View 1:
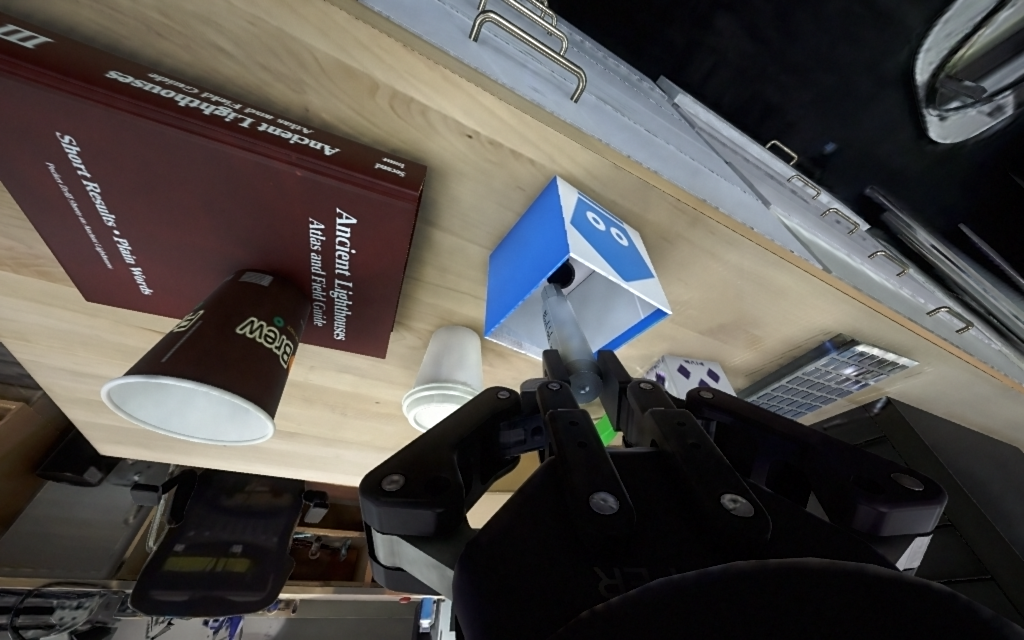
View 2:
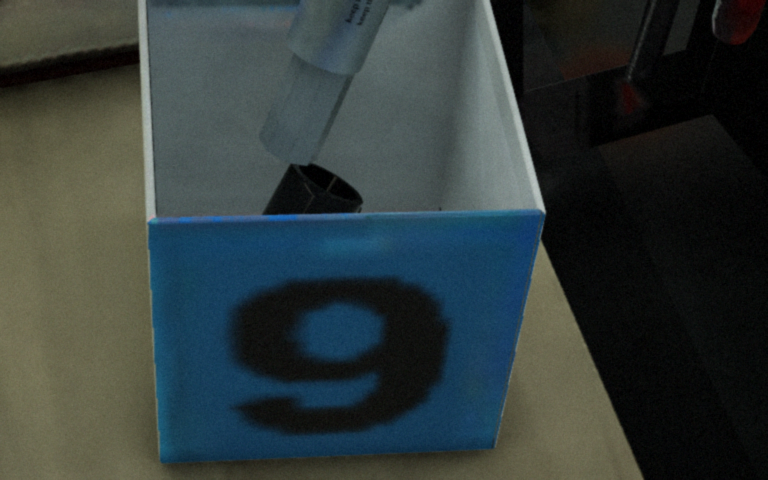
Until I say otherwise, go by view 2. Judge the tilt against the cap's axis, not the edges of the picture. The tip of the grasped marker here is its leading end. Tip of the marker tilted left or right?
Right
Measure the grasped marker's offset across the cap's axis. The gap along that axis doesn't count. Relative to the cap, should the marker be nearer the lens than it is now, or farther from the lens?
Farther
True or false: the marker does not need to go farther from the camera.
False
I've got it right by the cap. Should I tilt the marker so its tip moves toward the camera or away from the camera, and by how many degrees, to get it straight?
Tip toward the camera, 13°
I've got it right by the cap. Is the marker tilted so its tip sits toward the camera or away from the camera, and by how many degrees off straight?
Tip away from the camera, 13°
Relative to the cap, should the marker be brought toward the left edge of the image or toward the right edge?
It should be brought toward the right edge.
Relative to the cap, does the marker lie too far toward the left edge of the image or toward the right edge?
It lies too far toward the left edge.
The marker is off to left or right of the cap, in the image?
Left
